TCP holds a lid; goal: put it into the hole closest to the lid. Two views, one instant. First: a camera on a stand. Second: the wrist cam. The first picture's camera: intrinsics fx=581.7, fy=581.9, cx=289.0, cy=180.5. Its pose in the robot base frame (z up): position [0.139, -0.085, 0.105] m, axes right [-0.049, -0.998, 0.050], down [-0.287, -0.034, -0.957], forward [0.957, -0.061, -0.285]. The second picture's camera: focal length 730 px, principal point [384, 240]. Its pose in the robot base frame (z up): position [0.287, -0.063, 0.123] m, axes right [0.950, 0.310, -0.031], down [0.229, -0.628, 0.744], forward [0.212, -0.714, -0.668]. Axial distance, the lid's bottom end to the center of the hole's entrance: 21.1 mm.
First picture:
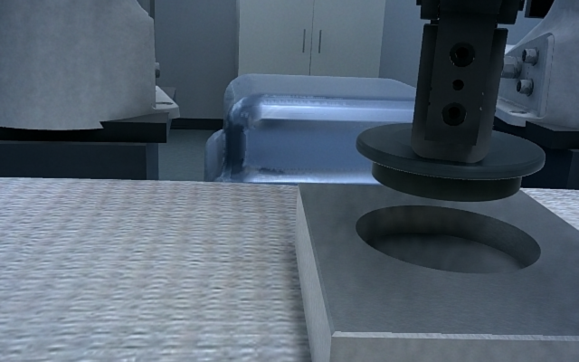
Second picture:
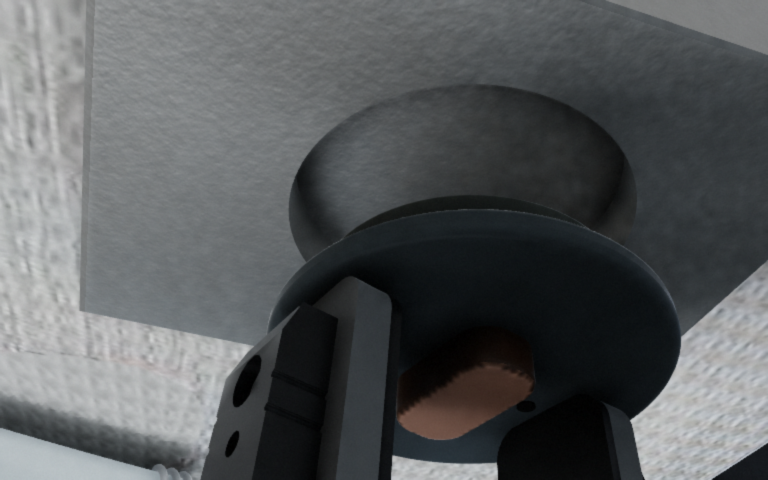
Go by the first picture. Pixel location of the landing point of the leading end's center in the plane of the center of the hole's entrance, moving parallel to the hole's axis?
[436, 235]

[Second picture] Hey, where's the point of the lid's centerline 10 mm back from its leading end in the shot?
[467, 356]

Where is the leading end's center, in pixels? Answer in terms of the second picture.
[465, 304]

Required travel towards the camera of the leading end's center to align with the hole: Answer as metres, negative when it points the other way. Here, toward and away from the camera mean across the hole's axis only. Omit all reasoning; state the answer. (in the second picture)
-0.0039

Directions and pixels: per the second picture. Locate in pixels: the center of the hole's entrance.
[459, 225]

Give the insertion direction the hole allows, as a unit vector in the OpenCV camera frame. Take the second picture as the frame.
[0.03, -0.74, 0.67]

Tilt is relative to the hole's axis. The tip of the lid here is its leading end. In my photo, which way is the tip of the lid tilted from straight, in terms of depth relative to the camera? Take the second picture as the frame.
Away from the camera

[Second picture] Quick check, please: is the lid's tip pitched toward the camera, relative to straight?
No

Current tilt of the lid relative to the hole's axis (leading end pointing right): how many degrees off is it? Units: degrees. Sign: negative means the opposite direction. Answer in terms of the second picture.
1

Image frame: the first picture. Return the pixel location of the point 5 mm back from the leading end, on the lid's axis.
[445, 163]

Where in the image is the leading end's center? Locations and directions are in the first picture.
[443, 177]

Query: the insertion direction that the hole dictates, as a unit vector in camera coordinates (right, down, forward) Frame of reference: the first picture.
[-0.05, 0.96, 0.28]

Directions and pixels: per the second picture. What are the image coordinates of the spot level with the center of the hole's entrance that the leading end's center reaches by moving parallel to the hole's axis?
[460, 210]

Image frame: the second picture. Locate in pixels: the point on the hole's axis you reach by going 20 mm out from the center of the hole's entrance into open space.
[464, 313]

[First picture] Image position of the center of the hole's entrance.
[445, 234]

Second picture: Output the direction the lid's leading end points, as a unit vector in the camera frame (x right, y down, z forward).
[0.04, -0.73, 0.69]

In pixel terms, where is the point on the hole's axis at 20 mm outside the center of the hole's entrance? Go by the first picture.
[452, 180]

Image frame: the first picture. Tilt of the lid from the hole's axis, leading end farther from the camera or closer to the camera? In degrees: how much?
1° farther

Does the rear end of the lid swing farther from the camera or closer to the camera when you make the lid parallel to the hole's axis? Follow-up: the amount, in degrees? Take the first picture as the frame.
1° farther
